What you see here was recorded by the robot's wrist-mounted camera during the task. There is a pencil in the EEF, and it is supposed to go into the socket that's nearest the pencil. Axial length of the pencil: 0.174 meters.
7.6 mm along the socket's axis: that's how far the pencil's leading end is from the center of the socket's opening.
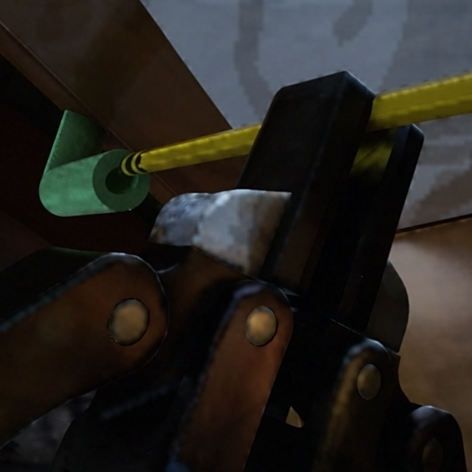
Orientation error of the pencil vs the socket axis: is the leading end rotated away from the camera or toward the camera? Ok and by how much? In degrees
toward, 1°
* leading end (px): (130, 165)
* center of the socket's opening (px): (122, 180)
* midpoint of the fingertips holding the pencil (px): (348, 108)
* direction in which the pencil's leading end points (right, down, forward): [-0.59, 0.13, 0.79]
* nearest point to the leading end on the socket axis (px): (132, 178)
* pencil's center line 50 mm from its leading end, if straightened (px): (218, 146)
